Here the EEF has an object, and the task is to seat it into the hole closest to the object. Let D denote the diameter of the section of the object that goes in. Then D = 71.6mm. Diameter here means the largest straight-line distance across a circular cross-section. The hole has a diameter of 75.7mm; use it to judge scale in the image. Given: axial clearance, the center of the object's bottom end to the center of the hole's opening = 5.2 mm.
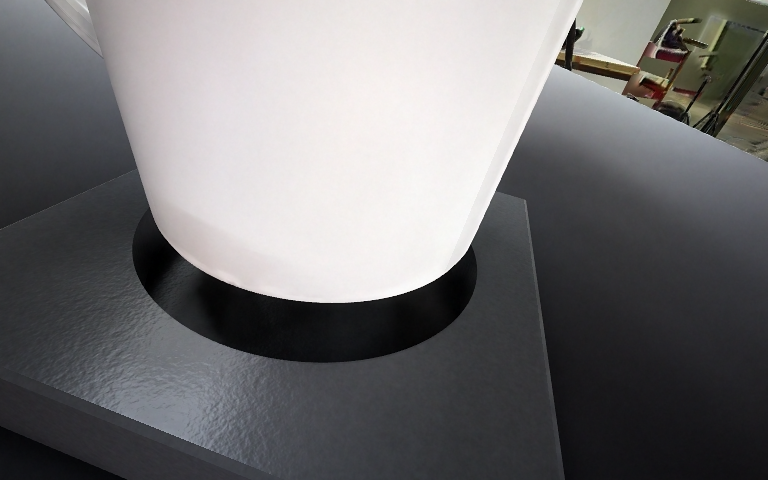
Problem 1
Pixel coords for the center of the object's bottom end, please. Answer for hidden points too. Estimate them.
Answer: (325, 201)

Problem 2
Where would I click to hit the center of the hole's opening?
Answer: (321, 227)

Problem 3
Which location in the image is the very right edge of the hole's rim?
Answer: (471, 245)

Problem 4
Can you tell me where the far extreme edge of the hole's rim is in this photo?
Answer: (329, 162)

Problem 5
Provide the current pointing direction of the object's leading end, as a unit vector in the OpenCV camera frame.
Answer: [-0.16, 0.81, 0.57]

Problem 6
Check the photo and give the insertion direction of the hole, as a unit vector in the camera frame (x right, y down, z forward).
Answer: [-0.19, 0.81, 0.56]

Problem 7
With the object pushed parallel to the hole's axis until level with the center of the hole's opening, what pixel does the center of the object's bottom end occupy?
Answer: (323, 219)

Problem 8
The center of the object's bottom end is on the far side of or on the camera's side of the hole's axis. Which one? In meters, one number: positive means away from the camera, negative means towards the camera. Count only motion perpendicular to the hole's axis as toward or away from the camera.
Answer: 0.0035

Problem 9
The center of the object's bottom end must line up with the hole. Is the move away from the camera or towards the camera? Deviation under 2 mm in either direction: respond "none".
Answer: Towards

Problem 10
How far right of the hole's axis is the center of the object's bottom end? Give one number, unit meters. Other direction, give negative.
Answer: 0.0001

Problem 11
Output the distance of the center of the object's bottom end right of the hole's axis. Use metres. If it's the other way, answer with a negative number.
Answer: 0.0001

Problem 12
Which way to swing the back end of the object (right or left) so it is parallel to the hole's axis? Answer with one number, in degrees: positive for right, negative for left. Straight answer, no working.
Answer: 1

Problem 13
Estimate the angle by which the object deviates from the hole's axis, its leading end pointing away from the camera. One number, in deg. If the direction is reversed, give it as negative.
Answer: 0
